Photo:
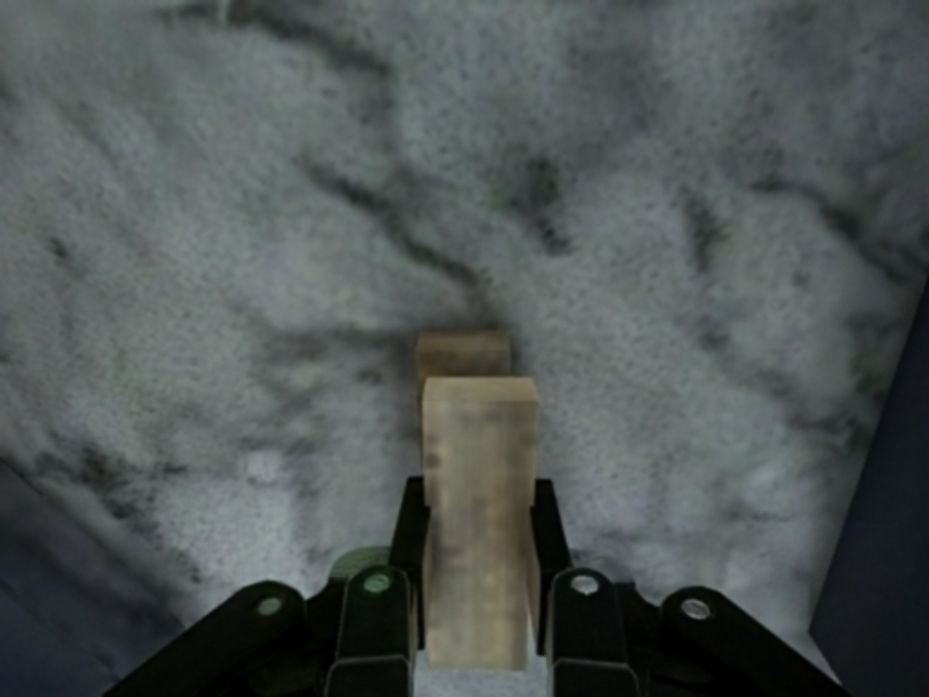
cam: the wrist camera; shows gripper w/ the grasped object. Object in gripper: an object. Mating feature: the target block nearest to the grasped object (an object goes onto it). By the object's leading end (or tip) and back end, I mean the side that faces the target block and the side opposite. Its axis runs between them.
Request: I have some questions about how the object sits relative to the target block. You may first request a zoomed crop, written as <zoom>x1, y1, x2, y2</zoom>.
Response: <zoom>200, 177, 720, 697</zoom>
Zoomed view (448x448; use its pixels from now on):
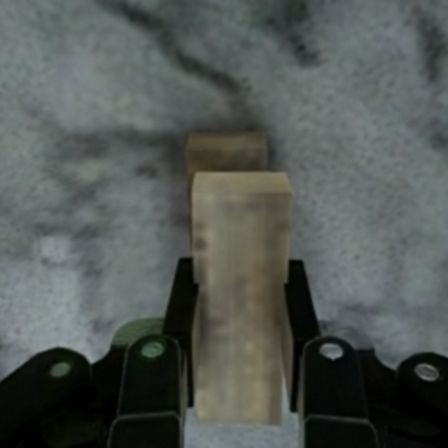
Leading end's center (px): [239, 288]
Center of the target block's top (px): [228, 252]
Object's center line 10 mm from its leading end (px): [240, 308]
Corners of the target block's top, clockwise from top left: [184, 148], [268, 147], [265, 340], [194, 341]
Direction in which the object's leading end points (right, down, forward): [0.01, -0.32, 0.95]
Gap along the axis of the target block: 19.6 mm
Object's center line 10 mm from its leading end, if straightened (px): [240, 310]
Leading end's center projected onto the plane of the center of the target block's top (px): [239, 251]
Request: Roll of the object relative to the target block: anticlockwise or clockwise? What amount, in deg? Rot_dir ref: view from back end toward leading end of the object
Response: Clockwise, 0.9°
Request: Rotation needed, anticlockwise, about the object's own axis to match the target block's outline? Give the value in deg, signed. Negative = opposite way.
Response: 0.9
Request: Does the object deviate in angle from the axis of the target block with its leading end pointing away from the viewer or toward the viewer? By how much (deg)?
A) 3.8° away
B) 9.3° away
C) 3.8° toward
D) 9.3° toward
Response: A
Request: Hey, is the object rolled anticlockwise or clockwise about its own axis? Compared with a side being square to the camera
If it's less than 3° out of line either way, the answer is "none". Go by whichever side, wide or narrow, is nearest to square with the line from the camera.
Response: none
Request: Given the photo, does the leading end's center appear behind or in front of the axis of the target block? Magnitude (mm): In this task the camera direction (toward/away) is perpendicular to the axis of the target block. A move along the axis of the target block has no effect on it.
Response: In front, 0.6 mm
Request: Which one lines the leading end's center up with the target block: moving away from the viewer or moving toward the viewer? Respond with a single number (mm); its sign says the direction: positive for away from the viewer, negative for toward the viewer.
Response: 0.6
